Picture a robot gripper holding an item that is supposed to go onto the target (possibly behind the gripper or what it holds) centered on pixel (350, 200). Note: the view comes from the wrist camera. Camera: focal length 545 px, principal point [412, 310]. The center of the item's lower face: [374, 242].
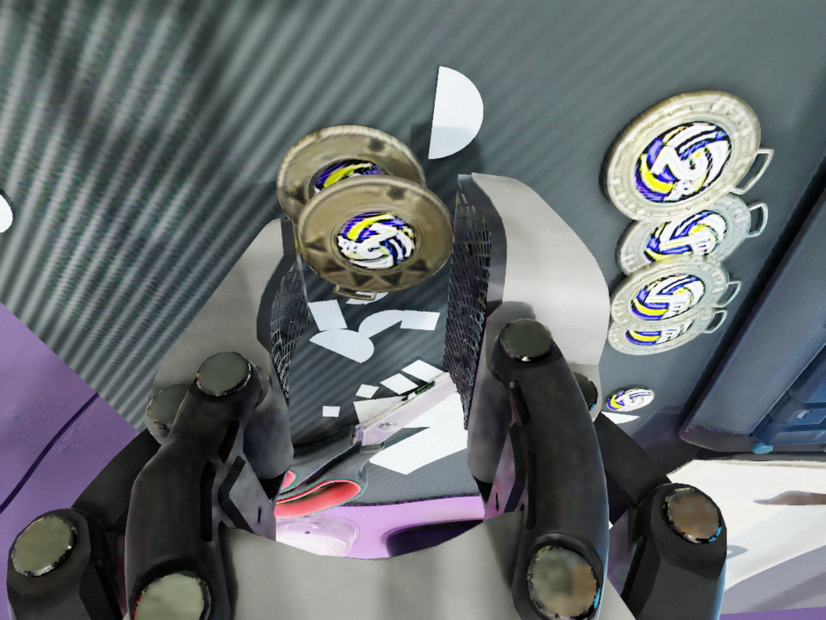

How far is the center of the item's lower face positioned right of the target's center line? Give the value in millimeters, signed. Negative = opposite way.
6.0

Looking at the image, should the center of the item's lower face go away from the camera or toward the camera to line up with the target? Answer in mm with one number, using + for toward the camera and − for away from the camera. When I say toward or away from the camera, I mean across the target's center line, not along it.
2.8

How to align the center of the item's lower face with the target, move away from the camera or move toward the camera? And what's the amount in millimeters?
toward, 2.8 mm
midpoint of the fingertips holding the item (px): [375, 226]
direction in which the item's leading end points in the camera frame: [-0.05, -0.78, 0.63]
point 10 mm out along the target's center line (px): [349, 227]

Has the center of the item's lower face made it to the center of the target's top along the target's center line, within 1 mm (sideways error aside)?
no
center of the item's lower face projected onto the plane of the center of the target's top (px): [374, 210]
